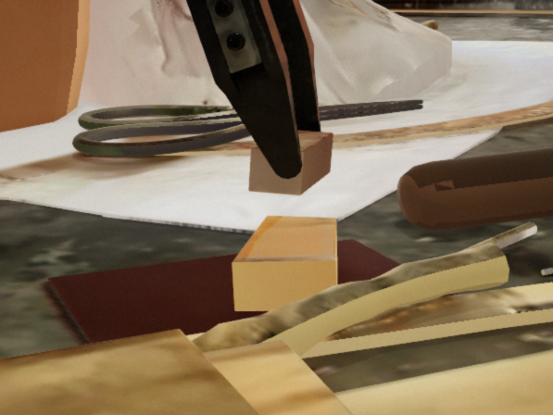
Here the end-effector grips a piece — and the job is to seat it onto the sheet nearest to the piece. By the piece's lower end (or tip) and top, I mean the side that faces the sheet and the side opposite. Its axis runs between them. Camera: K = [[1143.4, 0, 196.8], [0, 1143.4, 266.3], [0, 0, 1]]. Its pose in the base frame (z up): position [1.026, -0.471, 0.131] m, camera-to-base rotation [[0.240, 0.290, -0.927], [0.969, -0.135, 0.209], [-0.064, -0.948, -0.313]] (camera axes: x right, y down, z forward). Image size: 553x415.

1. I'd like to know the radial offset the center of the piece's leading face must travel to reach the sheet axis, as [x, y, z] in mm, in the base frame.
[-6.6, -13.4, 0.0]
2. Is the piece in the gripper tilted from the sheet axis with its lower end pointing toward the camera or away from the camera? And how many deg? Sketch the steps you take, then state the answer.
Lower end at x=291, y=182
10 mm back along its center line: x=293, y=151
If it were straight, that would be at x=289, y=151
The difference has a component of 0.3 px away from the camera
At about 0.7 px/mm, that's 0.3 / 0.7 = 0.4 mm
Its top leans asin(0.4 / 10) = 2° that way, so its lower end points toward the camera
Answer: toward, 2°
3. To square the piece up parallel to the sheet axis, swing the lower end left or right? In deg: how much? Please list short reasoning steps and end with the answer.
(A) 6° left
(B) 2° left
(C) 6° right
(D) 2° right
Lower end at x=291, y=182
10 mm back along its center line: x=293, y=151
If it were straight, that would be at x=289, y=151
The difference has a component of 3.5 px right
At about 3.17 px/mm, that's 3.5 / 3.17 = 1.1 mm
Its top leans asin(1.1 / 10) = 6° that way, so its lower end points left
Answer: C
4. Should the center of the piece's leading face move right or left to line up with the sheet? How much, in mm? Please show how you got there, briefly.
Lower end at x=291, y=182, sheet at x=250, y=292
Gap along the axis ≈ 37.6 mm
Pushed straight on, it lands at x=295, y=292
Its miss has a component of 44.7 px right
Scale that way ≈ 3.02 px/mm
Offset = 44.7 / 3.02 = 14.8 mm
Answer: left, 14.8 mm
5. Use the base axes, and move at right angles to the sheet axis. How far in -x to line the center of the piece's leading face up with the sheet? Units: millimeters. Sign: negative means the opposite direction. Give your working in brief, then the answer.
Move right ≈ -14.8 mm, along [0.29, 0.96, 0.00]
Move away from the camera ≈ 2.5 mm, along [-0.96, 0.29, 0.00]
x: -14.8 × 0.29 + 2.5 × -0.96 = -6.7 mm
Answer: 6.7
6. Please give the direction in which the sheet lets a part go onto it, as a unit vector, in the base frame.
[0.00, 0.00, -1.00]
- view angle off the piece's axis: 79°
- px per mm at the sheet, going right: 3.0
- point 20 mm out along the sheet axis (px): x=247, y=234
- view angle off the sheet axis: 70°
